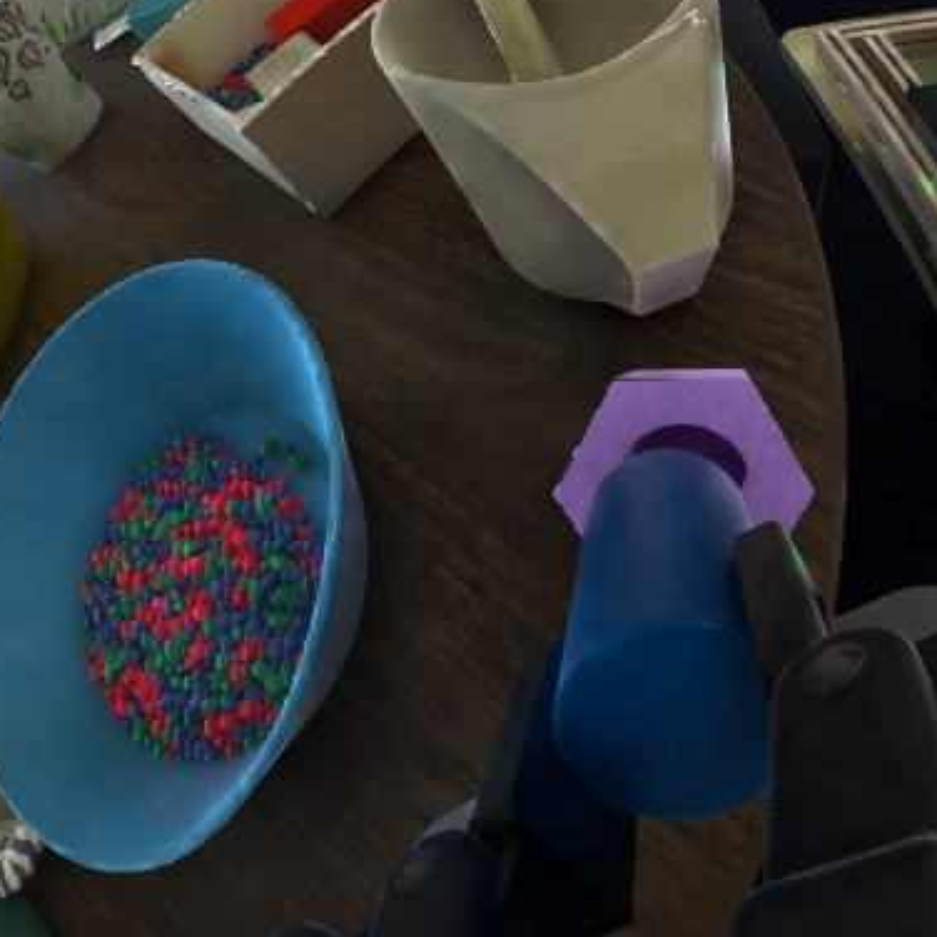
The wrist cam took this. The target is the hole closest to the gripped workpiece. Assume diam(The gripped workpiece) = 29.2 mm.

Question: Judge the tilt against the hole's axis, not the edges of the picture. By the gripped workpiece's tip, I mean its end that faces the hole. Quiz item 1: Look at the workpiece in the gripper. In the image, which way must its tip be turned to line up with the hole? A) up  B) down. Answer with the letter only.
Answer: B

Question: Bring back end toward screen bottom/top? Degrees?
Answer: Toward screen top, 8°

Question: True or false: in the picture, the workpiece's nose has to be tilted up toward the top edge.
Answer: False

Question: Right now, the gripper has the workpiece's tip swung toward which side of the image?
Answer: Left

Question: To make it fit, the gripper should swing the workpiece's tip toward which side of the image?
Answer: Right

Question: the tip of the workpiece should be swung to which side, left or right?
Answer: right

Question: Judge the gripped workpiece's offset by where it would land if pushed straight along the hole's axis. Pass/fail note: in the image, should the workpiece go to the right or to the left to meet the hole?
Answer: To the right
